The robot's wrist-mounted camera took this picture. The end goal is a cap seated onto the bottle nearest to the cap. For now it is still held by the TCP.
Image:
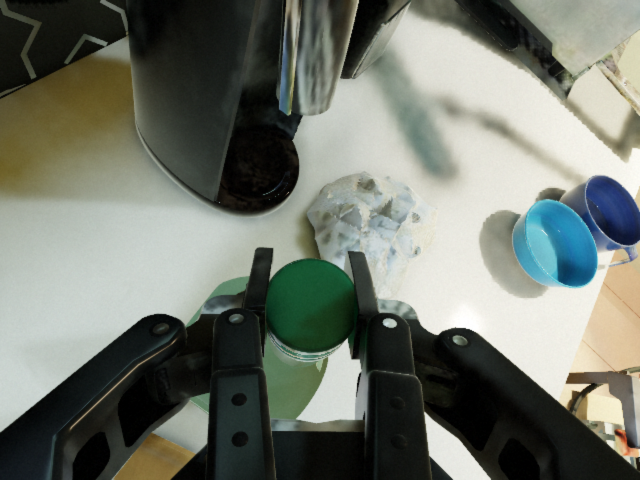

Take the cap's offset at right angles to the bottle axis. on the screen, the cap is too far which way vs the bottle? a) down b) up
b
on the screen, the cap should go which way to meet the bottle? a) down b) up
a
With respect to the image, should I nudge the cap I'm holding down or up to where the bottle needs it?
down
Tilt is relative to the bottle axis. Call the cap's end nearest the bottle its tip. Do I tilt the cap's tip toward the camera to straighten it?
Yes.
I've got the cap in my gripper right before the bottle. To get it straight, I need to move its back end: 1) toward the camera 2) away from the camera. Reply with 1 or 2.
2
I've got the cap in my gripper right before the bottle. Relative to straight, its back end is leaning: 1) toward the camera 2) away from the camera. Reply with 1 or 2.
1
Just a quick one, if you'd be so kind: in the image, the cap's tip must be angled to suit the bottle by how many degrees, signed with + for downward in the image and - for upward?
-10°
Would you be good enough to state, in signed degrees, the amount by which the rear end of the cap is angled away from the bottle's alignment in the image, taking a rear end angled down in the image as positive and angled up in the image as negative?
-10°
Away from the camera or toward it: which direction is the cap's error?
Away from the camera.
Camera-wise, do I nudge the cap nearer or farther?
nearer
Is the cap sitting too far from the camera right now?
Yes
